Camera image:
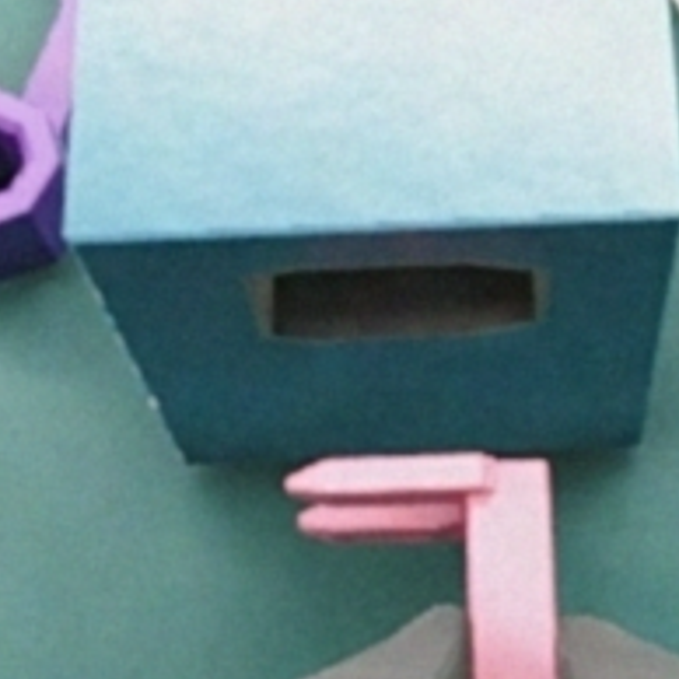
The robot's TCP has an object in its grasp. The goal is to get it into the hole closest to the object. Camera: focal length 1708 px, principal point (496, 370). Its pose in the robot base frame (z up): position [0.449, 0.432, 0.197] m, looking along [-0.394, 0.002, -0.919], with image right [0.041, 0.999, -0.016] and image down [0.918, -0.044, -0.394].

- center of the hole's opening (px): (400, 302)
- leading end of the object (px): (419, 485)
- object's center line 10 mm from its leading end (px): (421, 580)
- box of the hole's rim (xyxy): [258, 264, 536, 339]
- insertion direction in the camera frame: [-0.04, -0.92, 0.39]
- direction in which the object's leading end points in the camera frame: [-0.04, -0.89, 0.45]
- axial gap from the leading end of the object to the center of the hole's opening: 16.8 mm
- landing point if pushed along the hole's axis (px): (415, 331)
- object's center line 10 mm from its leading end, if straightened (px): (422, 582)
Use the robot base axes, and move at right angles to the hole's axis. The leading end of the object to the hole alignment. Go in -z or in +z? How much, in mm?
7.0 mm +z
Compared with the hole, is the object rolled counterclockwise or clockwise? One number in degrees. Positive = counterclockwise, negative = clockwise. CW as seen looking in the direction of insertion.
0
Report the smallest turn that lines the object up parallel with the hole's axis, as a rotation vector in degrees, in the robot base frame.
[0, 4, 0]
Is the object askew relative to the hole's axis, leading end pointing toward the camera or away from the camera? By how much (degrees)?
4 degrees away
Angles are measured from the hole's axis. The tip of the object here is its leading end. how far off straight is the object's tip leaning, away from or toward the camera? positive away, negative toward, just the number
+4°
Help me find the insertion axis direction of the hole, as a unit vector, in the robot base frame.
[-1.00, 0.00, 0.00]
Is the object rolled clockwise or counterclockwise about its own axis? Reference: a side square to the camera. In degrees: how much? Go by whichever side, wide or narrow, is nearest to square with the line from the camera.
2 degrees counterclockwise
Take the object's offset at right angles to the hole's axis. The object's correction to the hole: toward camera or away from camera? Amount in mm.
Toward camera, 6.9 mm.
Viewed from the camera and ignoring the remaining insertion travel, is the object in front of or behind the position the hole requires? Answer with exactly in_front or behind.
behind
